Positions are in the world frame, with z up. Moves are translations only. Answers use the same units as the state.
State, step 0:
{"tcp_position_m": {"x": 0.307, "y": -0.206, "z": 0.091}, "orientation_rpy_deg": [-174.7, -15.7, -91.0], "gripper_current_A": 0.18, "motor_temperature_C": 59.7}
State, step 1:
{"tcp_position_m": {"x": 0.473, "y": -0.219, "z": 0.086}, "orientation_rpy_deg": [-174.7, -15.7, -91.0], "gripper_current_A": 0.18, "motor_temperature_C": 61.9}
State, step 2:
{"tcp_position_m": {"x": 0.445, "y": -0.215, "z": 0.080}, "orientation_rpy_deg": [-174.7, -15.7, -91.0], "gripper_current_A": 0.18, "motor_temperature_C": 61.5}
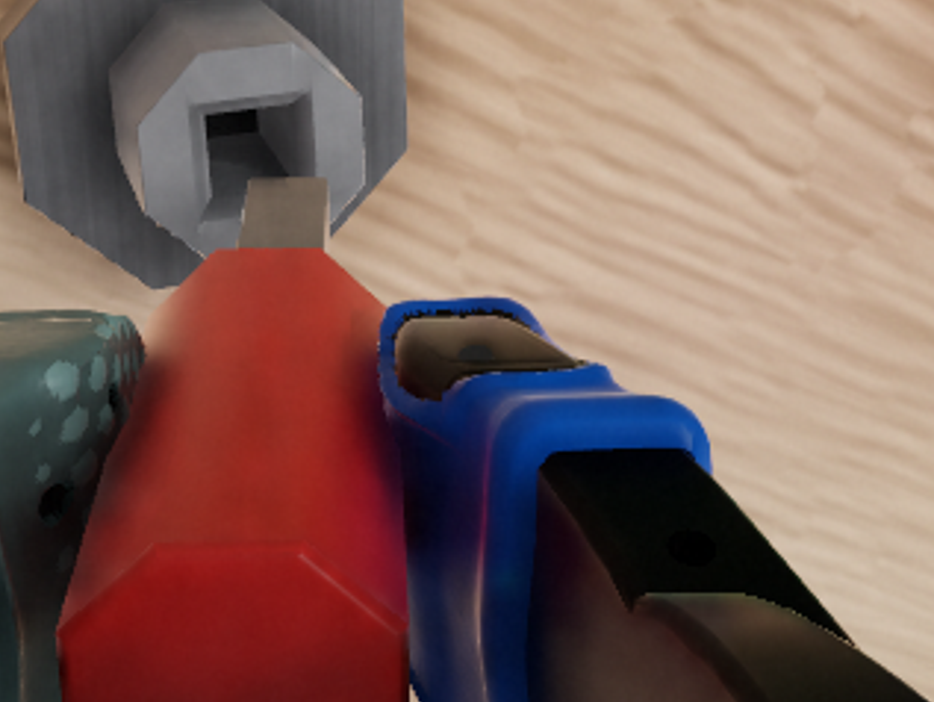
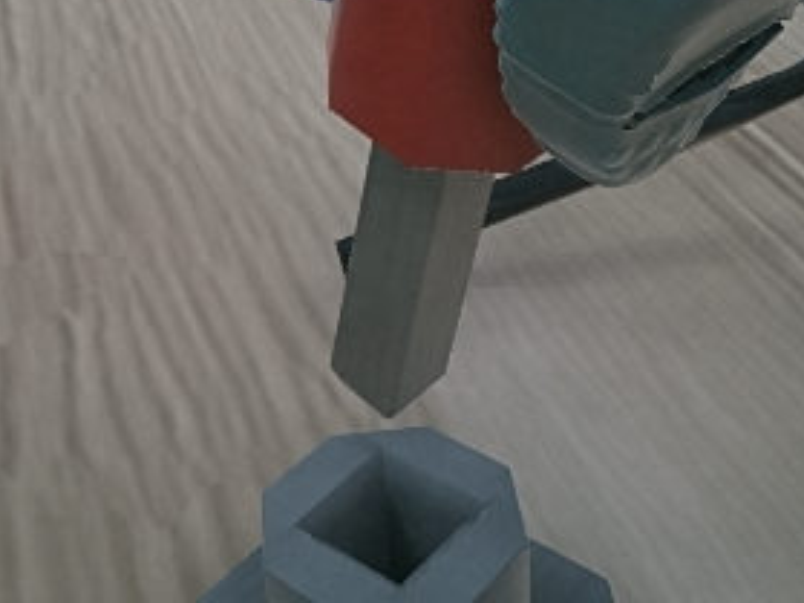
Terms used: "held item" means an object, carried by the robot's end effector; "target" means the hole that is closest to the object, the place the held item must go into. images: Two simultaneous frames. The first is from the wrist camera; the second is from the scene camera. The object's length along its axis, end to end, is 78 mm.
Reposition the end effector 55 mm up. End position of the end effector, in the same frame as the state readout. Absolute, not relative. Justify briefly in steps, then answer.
Now at {"x": 0.445, "y": -0.215, "z": 0.080}
Move by {"x": 0.000, "y": 0.000, "z": 0.055}
x: 0.445 + 0.000 = 0.445
y: -0.215 + 0.000 = -0.215
z: 0.080 + 0.055 = 0.135
Final answer: {"x": 0.445, "y": -0.215, "z": 0.135}
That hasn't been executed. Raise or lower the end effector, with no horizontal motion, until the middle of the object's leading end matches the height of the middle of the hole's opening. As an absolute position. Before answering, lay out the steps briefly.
Now at {"x": 0.445, "y": -0.215, "z": 0.080}
Move by {"x": 0.000, "y": 0.000, "z": -0.015}
x: 0.445 + 0.000 = 0.445
y: -0.215 + 0.000 = -0.215
z: 0.080 - 0.015 = 0.065
Final answer: {"x": 0.445, "y": -0.215, "z": 0.065}
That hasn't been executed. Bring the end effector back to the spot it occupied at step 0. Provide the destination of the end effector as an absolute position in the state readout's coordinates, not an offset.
{"x": 0.307, "y": -0.206, "z": 0.091}
